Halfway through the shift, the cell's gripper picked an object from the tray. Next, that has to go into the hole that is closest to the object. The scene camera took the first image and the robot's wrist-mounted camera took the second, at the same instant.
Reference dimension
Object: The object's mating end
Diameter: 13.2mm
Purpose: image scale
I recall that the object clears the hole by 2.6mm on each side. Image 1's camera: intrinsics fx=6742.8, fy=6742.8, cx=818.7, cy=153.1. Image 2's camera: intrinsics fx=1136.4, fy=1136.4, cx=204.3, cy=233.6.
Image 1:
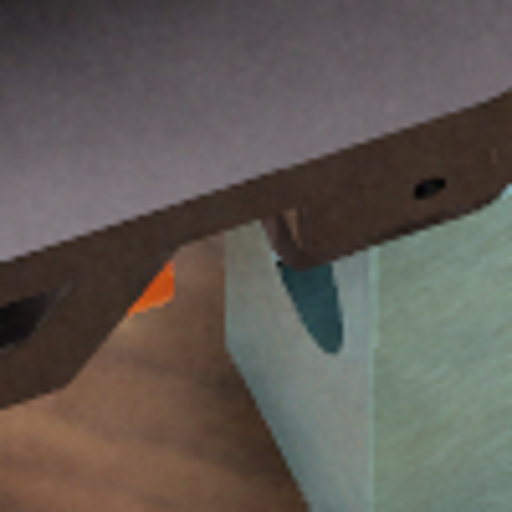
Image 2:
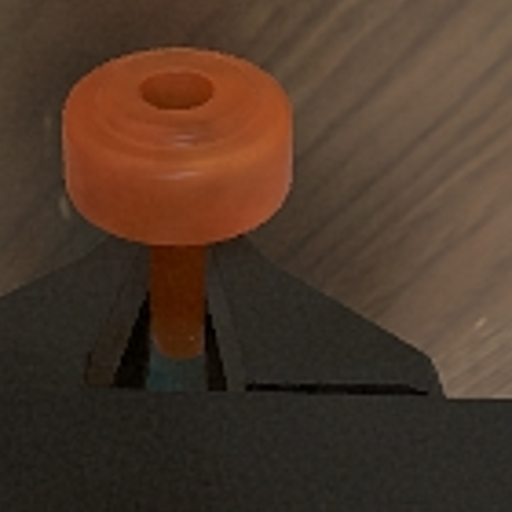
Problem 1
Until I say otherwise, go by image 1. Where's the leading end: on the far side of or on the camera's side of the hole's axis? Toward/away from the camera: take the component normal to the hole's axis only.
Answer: far side

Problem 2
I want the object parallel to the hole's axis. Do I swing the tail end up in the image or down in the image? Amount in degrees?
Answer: down, 2°
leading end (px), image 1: (154, 245)
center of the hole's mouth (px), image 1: (298, 249)
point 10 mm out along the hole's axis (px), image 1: (185, 288)
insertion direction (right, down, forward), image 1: [0.90, -0.31, 0.31]
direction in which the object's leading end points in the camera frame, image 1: [0.90, -0.28, 0.32]
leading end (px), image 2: (181, 340)
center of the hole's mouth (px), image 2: (133, 405)
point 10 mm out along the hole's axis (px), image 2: (130, 363)
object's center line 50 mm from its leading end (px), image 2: (177, 88)
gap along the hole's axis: 9.2 mm
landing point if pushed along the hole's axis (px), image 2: (182, 379)
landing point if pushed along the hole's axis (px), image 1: (257, 210)

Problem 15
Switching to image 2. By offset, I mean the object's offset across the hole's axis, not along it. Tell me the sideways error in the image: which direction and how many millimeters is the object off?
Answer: Right, 8.7 mm

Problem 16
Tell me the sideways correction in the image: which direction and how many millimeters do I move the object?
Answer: Left, 8.7 mm
